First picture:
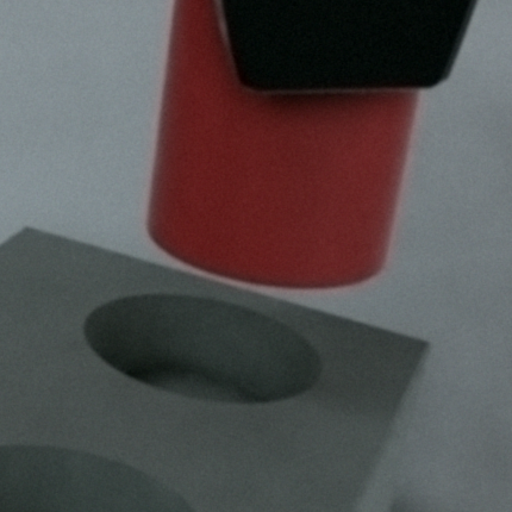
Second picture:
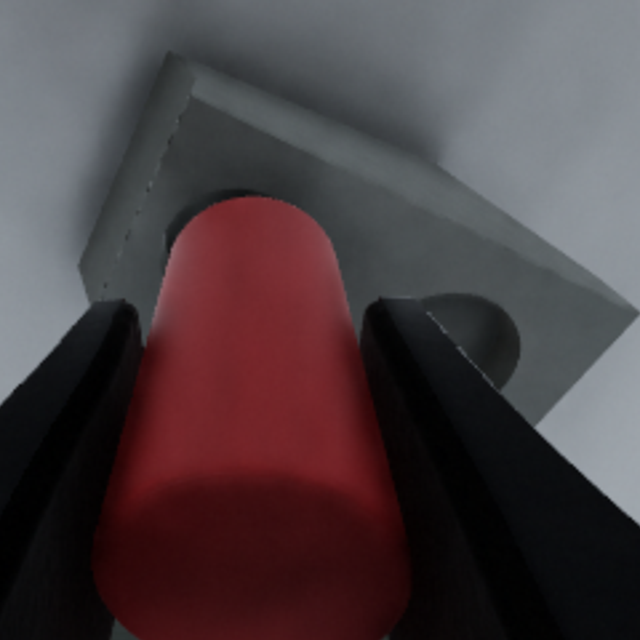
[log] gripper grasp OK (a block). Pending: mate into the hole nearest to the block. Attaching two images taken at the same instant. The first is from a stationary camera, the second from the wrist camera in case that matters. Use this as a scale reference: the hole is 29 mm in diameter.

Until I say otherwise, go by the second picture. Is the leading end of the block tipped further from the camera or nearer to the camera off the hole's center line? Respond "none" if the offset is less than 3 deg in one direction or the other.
none

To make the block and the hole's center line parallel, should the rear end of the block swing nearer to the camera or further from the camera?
nearer

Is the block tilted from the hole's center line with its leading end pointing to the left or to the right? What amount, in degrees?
right, 1 deg

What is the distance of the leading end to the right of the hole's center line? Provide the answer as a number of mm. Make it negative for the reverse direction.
2.9

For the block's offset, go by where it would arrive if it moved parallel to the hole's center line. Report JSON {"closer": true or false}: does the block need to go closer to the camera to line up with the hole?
{"closer": false}
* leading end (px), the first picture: [266, 244]
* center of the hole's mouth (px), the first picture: [203, 345]
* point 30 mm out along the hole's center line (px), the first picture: [251, 103]
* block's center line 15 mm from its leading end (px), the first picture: [286, 117]
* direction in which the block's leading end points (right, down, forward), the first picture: [-0.13, 0.90, 0.42]
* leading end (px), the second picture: [251, 274]
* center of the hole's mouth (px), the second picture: [235, 262]
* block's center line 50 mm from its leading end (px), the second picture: [248, 510]
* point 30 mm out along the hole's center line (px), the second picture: [234, 343]
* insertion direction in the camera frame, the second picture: [0.08, -0.45, 0.89]
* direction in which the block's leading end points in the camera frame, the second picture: [0.10, -0.48, 0.87]
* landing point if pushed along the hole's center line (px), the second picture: [250, 241]
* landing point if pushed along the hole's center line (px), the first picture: [242, 358]
